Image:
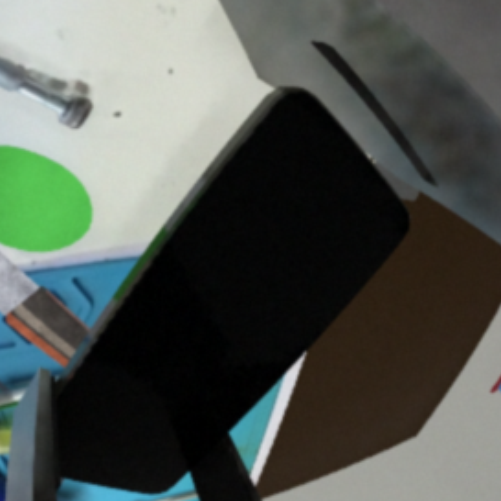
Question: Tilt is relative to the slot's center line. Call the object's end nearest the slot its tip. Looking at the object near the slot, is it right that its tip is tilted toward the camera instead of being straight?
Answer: No

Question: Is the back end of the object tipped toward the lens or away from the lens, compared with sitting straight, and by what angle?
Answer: Toward the lens, 3.8°

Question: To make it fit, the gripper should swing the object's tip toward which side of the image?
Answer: Left

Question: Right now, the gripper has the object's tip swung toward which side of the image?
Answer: Right
